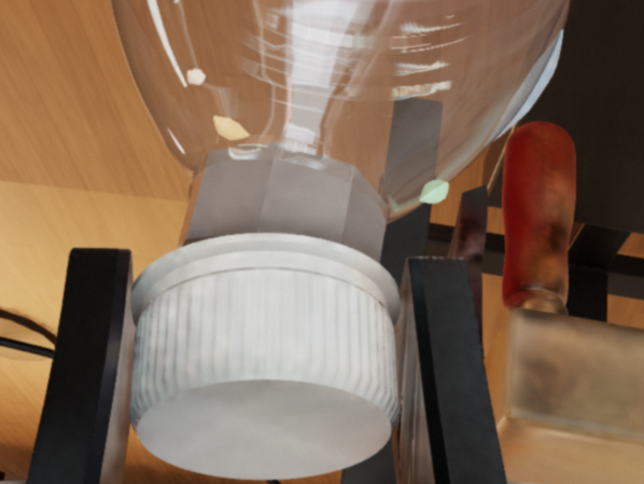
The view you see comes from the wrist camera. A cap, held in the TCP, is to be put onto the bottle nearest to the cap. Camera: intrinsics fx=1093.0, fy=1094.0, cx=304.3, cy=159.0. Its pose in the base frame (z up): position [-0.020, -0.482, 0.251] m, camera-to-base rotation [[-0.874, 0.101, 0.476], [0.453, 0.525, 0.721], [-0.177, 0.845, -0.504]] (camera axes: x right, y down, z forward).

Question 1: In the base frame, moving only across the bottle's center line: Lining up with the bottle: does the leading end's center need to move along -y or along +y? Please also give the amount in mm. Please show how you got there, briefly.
Move right ≈ 0.1 mm, along [-0.83, 0.56, 0.00]
Move farther from the camera ≈ 2.9 mm, along [0.56, 0.83, 0.00]
y: 0.1 × 0.56 + 2.9 × 0.83 = 2.5 mm
Answer: +y, 2.5 mm
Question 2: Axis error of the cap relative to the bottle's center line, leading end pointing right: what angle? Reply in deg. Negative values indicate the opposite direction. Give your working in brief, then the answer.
Leading end at [265, 303]
10 mm back along its center line: [265, 385]
If it were straight, that would be at [247, 387]
The difference has a component of 16.5 px right
At about 9.2 px/mm, that's 16.5 / 9.2 = 1.8 mm
Its rear end leans asin(1.8 / 10) = 10° that way, so its leading end points left
Answer: -10
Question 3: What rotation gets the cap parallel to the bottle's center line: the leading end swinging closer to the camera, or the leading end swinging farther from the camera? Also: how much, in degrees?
Closer, 7 degrees
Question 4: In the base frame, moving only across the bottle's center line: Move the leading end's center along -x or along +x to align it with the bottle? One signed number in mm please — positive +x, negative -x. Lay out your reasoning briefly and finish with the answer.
Move right ≈ 0.1 mm, along [-0.83, 0.56, 0.00]
Move farther from the camera ≈ 2.9 mm, along [0.56, 0.83, 0.00]
x: 0.1 × -0.83 + 2.9 × 0.56 = 1.5 mm
Answer: 1.5
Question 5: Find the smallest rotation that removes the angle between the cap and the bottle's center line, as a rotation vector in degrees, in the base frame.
[0, 12, 0]
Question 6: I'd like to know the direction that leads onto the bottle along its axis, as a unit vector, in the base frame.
[0.00, 0.00, -1.00]
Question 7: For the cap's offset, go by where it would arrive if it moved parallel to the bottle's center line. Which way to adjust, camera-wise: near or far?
Far.
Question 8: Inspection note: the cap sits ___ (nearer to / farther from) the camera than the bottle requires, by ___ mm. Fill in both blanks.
Nearer to, 2.9 mm
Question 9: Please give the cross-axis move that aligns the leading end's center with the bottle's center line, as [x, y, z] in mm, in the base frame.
[1.5, 2.5, 0.0]
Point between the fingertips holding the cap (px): [265, 301]
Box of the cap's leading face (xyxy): [129, 230, 400, 363]
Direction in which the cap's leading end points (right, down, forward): [-0.02, -0.80, 0.59]
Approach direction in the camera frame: [0.18, -0.85, 0.50]
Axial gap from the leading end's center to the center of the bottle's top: 4.1 mm
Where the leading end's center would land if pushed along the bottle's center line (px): [272, 271]
